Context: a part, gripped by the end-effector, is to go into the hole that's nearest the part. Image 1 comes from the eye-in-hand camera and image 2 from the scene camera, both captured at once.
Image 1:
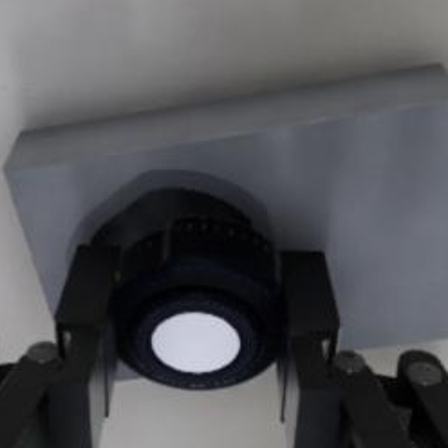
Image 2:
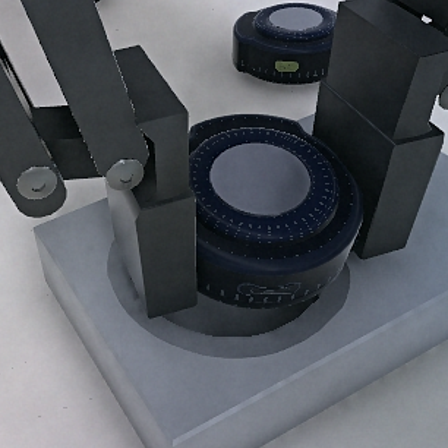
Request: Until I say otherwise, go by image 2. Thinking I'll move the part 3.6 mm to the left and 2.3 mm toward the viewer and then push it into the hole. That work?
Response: Not yet. Swing the part's back end 4 degrees to the left and 8 degrees away from the viewer, pivoting on its leading end. Then make that move, and push it straight in.

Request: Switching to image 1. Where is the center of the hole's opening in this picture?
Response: (175, 269)

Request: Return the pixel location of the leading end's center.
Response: (199, 284)

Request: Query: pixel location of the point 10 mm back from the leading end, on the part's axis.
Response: (197, 329)

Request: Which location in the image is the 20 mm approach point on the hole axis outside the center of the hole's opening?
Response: (169, 344)

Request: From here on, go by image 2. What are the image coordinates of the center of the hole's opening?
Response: (223, 255)

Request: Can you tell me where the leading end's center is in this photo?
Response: (248, 225)

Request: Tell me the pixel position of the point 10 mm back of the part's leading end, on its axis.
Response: (256, 182)

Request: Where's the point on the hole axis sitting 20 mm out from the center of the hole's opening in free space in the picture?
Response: (228, 155)

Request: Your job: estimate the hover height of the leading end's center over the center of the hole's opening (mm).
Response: 4.9 mm

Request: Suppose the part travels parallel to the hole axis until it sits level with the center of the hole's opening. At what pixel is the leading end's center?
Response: (246, 246)

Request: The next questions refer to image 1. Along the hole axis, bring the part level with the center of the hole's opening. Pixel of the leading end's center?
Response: (200, 268)

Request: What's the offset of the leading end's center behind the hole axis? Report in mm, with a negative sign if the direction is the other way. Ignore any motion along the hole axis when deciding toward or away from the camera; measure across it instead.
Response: -0.6
